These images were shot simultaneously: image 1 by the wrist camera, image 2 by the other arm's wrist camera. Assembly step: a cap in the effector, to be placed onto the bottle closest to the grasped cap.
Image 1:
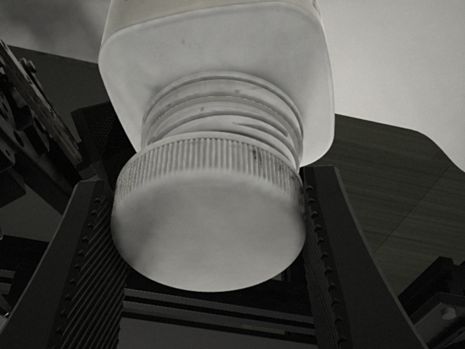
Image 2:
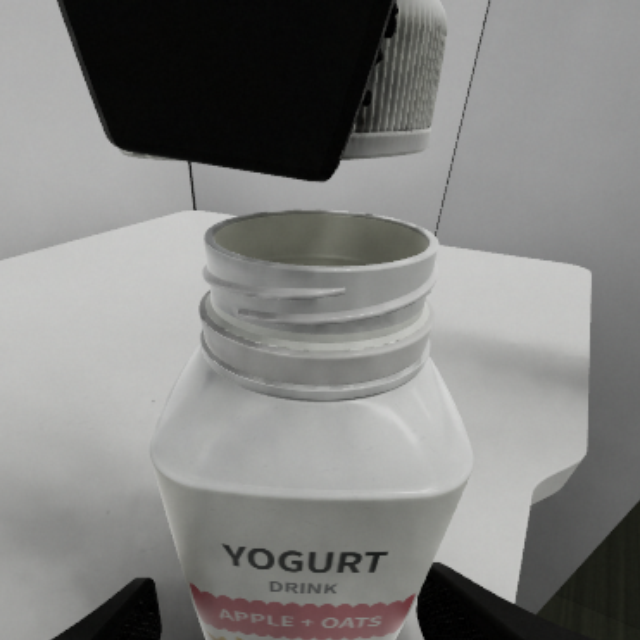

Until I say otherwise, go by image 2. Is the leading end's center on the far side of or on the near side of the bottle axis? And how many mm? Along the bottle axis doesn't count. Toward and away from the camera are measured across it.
near side, 0.6 mm

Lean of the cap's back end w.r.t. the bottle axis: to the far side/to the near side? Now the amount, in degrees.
far side, 1.2°

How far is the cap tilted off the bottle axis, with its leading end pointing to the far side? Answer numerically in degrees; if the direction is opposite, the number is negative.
-1.2

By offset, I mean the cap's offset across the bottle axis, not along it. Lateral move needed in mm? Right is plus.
6.8 mm

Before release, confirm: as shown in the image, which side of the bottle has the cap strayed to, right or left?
Left

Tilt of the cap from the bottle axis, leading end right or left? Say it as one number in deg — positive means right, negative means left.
1.3
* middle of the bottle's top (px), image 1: (221,185)
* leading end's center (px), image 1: (210,199)
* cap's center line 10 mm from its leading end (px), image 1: (209,237)
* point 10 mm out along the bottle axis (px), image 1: (220,219)
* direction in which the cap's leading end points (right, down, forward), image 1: [-0.01, -0.73, 0.68]
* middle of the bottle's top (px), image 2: (320,232)
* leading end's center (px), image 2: (274,148)
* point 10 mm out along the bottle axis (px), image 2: (325,144)
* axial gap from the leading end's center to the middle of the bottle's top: 9.6 mm
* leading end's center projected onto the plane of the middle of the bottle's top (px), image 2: (275,232)
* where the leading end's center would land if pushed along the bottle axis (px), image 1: (211,166)

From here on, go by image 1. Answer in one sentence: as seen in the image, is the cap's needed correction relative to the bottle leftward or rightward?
Its needed correction is rightward.

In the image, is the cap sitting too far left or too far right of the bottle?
Left
